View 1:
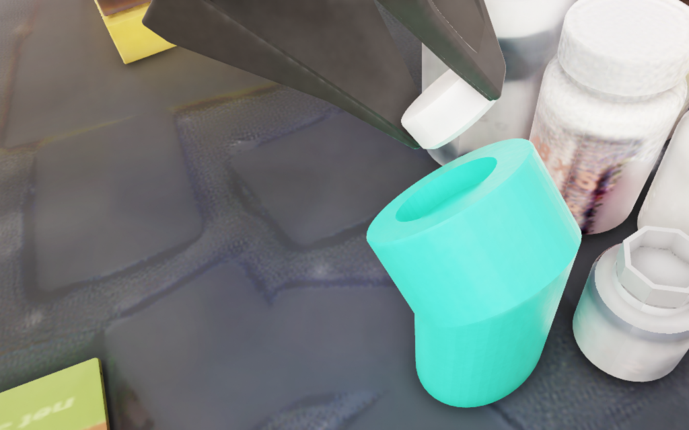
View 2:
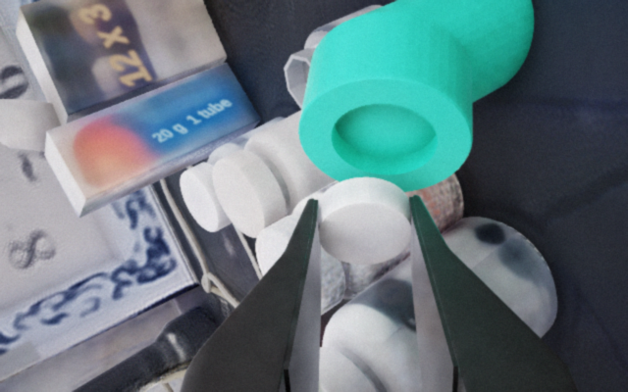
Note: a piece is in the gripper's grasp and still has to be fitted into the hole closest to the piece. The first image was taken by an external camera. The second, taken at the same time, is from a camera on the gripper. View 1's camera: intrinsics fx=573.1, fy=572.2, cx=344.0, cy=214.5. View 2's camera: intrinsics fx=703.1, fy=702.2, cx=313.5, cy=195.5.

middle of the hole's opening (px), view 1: (444, 188)
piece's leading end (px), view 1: (465, 118)
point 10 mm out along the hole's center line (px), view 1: (425, 156)
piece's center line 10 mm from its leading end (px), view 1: (440, 89)
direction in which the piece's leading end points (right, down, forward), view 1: [0.68, 0.71, 0.19]
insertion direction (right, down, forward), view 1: [0.54, 0.82, 0.21]
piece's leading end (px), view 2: (363, 206)
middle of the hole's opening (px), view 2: (383, 141)
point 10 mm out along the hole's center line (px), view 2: (381, 169)
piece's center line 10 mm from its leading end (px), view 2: (364, 233)
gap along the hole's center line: 11.4 mm
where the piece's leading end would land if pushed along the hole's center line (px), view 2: (366, 176)
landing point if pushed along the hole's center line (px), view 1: (485, 154)
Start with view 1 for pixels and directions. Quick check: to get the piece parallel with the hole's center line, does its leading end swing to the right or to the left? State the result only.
left
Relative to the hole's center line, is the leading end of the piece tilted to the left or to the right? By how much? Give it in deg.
right, 10°
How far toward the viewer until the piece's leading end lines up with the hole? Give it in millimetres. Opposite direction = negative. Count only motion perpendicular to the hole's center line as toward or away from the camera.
9.8
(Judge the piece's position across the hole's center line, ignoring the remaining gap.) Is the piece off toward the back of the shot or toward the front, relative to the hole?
Toward the back
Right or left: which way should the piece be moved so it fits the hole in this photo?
left
